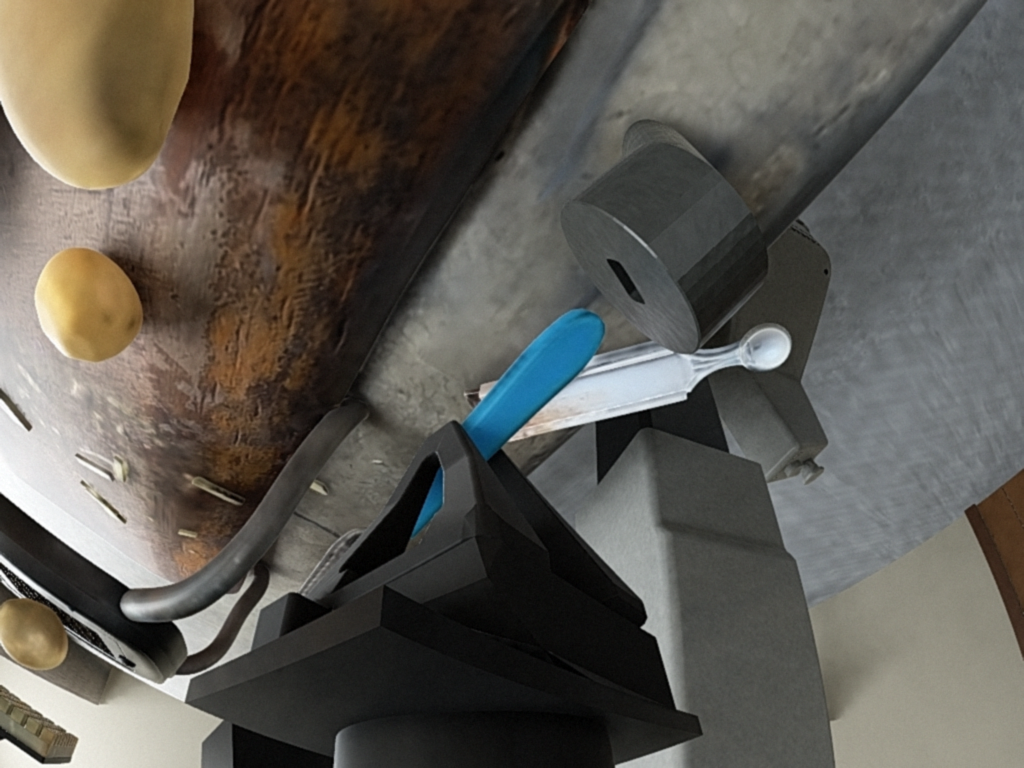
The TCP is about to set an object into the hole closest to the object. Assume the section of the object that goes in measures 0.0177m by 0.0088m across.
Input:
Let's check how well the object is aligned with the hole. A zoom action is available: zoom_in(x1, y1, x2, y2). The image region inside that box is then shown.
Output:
zoom_in(460, 230, 730, 500)
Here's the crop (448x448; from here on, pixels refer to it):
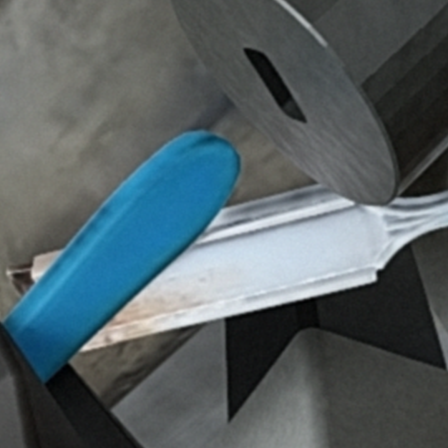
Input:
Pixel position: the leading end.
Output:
[225, 141]
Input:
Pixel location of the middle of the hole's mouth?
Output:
[275, 85]
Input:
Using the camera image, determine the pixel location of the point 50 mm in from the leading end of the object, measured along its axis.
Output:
[55, 322]
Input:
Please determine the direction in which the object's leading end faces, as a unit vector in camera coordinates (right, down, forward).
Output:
[0.69, -0.73, 0.02]
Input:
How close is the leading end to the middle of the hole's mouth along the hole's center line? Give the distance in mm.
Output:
13.0 mm
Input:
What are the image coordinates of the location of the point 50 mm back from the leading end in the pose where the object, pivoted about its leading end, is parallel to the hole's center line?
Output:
[40, 307]
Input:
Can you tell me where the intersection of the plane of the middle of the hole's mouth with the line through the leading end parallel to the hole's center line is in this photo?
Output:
[271, 100]
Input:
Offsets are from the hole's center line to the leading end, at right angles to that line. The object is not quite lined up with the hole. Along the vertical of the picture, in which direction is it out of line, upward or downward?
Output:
Downward
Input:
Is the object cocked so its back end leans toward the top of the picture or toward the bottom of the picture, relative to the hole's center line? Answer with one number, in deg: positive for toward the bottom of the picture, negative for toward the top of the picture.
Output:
5
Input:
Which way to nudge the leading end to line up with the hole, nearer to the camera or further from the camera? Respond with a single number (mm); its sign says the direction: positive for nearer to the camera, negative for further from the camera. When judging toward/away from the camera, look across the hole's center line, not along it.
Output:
8.7
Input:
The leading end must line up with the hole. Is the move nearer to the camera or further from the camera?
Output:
nearer
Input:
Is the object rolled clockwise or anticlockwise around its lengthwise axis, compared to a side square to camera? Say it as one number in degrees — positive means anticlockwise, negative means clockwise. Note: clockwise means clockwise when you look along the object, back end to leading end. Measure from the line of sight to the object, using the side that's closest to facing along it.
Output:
-28
